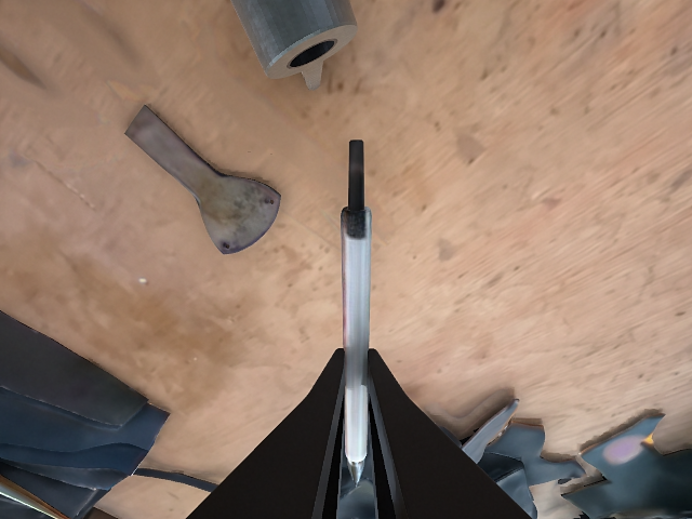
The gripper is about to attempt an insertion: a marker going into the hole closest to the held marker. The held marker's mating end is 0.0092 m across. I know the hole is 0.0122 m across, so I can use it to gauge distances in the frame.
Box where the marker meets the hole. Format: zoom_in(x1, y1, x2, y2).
zoom_in(230, 0, 520, 290)
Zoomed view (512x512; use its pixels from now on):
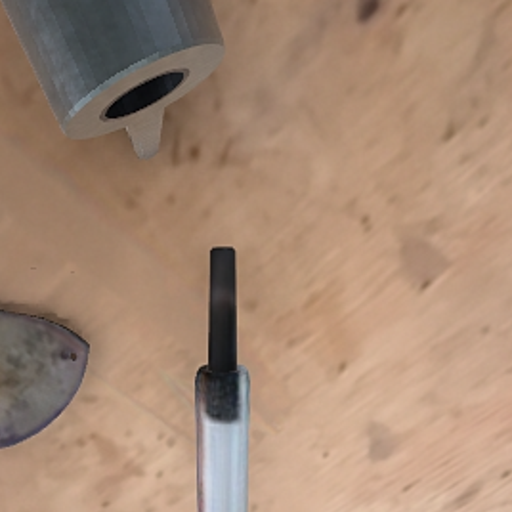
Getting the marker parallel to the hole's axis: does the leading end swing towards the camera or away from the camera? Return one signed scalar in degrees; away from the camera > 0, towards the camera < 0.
-2
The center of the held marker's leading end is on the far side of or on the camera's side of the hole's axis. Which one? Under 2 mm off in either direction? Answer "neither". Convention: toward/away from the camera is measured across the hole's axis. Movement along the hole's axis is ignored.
Camera's side
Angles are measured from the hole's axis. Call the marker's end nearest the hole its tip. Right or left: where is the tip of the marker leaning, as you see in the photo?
right
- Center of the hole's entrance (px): (144, 96)
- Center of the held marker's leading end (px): (222, 246)
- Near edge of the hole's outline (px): (139, 85)
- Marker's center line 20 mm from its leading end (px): (222, 377)
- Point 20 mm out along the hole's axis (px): (201, 238)
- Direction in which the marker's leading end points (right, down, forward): [-0.01, -0.92, -0.39]
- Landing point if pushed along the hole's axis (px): (158, 82)
